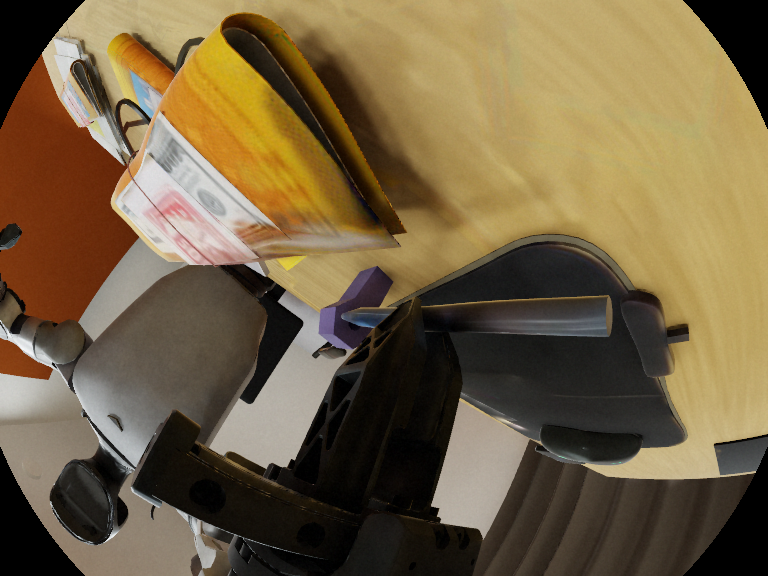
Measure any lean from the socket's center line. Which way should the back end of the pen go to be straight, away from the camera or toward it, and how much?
Away from the camera, 2 degrees.
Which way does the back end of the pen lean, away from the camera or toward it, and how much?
Toward the camera, 2 degrees.
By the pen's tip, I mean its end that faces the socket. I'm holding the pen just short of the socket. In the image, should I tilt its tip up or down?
Down
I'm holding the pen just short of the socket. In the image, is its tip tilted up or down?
Up
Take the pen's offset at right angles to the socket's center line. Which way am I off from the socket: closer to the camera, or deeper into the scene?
Closer to the camera.
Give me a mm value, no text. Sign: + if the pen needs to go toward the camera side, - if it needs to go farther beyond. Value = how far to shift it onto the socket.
-8
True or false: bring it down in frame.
True
